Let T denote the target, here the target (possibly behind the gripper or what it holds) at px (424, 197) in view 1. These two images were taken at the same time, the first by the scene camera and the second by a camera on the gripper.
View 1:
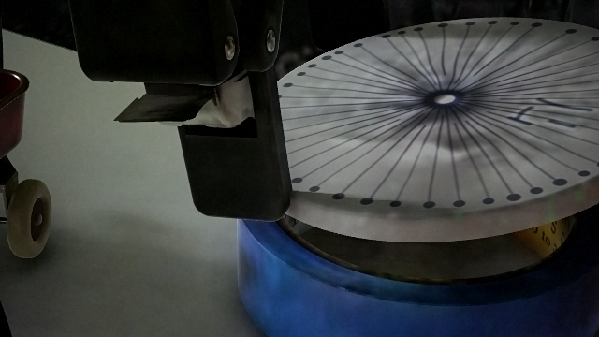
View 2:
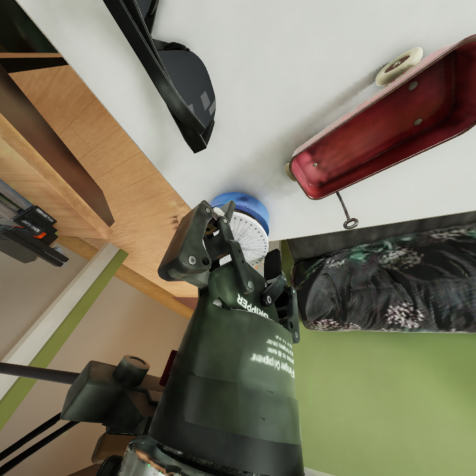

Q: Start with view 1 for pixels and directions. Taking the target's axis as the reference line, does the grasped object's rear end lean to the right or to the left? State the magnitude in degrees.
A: left, 10 deg
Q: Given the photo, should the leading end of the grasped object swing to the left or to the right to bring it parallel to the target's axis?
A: left
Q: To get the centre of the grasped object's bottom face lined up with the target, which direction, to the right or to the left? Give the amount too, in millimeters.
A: left, 5 mm
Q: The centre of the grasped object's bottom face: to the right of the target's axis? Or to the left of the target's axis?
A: right
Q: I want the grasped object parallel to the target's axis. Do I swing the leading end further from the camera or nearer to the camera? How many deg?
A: nearer, 4 deg
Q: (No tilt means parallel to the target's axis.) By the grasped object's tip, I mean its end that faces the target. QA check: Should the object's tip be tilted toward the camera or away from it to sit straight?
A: The tip should be tilted 4° toward the camera.
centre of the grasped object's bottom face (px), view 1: [452, 128]
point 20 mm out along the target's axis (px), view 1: [430, 126]
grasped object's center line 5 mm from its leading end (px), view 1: [450, 110]
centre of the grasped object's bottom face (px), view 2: [230, 242]
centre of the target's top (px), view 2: [234, 230]
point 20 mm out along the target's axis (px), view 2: [232, 241]
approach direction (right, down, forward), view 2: [0.18, -0.76, 0.62]
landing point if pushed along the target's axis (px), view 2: [233, 232]
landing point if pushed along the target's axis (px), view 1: [446, 198]
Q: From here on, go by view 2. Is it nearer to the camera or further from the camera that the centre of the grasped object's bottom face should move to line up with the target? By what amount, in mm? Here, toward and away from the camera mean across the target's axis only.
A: nearer, 5 mm
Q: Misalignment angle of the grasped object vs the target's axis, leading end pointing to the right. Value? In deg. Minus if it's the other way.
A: -2
